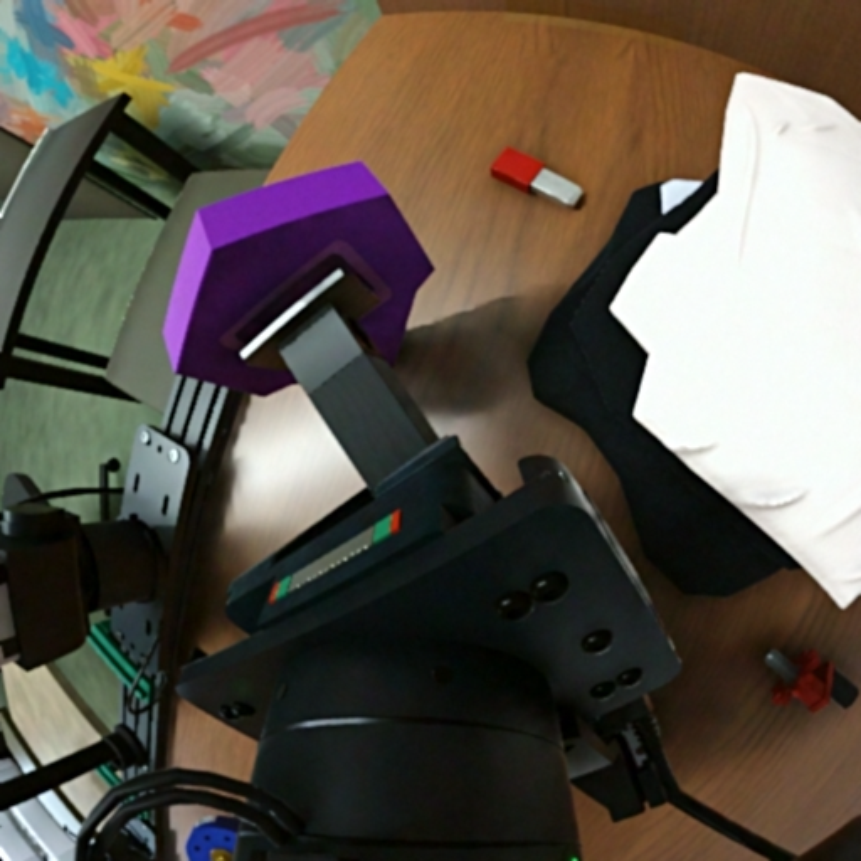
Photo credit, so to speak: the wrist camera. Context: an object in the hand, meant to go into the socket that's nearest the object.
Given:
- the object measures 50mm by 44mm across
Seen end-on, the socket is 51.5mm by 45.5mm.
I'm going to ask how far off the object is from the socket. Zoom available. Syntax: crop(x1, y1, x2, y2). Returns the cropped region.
crop(110, 130, 490, 510)
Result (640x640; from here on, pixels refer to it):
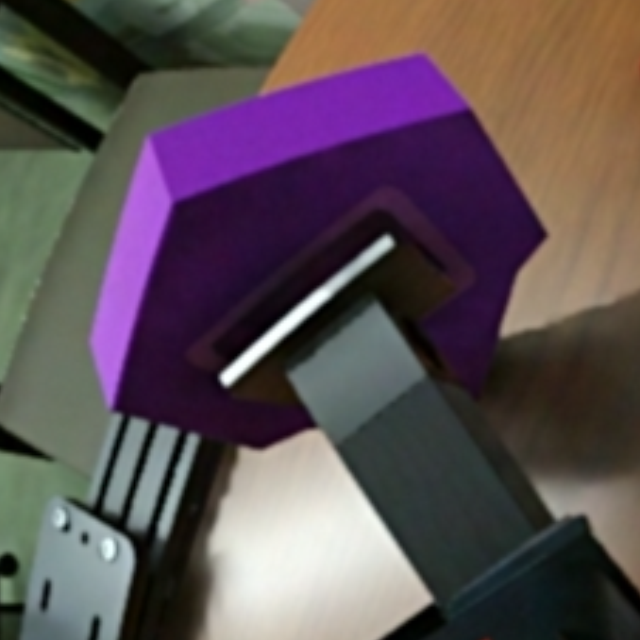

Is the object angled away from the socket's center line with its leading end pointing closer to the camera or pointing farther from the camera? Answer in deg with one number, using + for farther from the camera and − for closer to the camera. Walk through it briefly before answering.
If it were straight, the object would be seen about 56° from end-on
It's seen about 67° from end-on
Its back end leans 67 - 56 = 11° farther from the camera, so its leading end points closer to the camera
=> -11

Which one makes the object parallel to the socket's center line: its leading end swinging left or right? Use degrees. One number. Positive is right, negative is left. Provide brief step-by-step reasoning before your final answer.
Leading end at (338, 319)
50 mm back along its center line: (456, 494)
If it were straight, that would be at (435, 496)
The difference has a component of 19.5 px right
At about 4.65 px/mm, that's 19.5 / 4.65 = 4.2 mm
Its back end leans asin(4.2 / 50) = 5° that way, so its leading end points left
=> 5

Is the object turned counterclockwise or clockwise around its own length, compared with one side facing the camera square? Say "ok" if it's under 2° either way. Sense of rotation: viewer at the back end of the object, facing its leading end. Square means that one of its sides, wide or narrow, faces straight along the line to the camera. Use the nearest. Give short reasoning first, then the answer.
Across its leading end, its midline runs from (262, 384) to (422, 253)
Square to the camera, that would run from (252, 380) to (428, 261)
So it's rolled about 14° counterclockwise
=> Counterclockwise

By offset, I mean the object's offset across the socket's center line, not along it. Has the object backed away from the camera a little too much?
No

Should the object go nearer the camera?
No
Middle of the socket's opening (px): (340, 311)
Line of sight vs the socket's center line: 56°
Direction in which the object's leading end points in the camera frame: [-0.57, -0.82, 0.03]
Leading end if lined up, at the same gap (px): (347, 324)
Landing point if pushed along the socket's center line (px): (332, 306)
